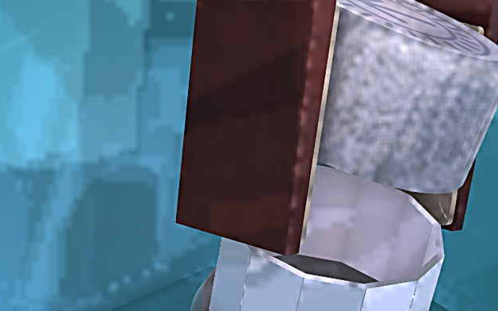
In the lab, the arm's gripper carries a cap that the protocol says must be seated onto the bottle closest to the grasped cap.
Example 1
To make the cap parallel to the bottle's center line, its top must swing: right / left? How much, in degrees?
9° left
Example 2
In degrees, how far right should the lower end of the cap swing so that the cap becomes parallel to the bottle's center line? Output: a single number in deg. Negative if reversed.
9
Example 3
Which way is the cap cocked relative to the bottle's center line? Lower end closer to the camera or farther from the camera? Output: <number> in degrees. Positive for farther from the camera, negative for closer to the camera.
-12
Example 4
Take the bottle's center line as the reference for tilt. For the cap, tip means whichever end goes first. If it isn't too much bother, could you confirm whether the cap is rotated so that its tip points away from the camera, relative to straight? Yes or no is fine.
No
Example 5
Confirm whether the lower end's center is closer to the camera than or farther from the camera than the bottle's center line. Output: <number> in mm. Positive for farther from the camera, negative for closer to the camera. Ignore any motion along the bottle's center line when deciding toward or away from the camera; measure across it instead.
7
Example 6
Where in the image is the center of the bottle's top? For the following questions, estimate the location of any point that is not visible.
(336, 221)
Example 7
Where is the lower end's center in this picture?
(343, 132)
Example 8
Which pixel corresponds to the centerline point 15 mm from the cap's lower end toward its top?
(375, 56)
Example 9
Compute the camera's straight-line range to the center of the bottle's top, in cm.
21.7 cm
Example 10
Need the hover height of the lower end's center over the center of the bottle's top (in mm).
14
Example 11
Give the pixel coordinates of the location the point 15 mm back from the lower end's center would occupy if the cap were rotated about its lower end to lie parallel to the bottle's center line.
(361, 57)
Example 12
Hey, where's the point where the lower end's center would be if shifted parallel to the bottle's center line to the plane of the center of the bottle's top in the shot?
(328, 199)
